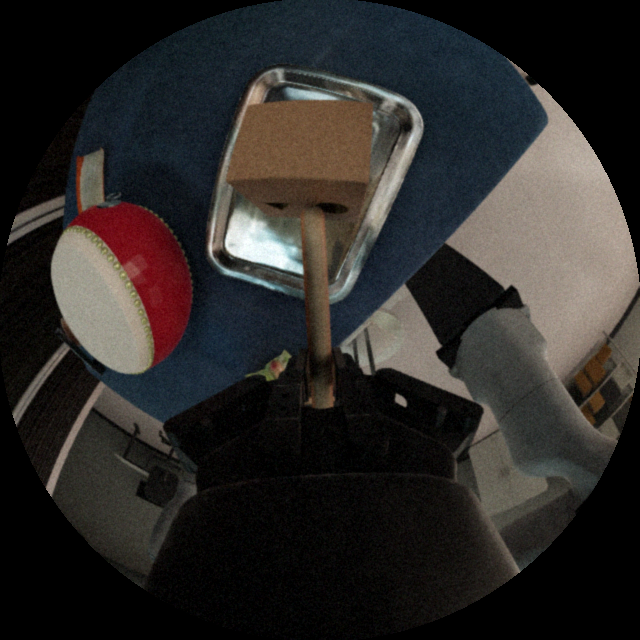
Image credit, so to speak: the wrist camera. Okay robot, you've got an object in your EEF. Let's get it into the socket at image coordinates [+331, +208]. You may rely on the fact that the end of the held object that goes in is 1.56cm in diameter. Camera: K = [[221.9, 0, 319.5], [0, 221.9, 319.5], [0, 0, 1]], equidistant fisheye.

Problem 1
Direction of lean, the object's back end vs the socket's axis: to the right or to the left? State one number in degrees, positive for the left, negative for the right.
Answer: -10
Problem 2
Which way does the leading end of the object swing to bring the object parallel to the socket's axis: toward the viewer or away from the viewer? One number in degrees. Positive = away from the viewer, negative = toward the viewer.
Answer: -1
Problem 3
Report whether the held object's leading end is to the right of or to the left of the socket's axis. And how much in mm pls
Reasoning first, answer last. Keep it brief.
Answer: Leading end at (312, 207), socket at (331, 208)
Gap along the axis ≈ 1.6 mm
Pushed straight in, it lands at (312, 205)
Its miss has a component of 19.5 px to the left
Scale that way ≈ 1.51 px/mm
Offset = 19.5 / 1.51 = 12.9 mm
Final answer: 12.9 mm left
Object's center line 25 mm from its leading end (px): (313, 243)
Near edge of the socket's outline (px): (333, 203)
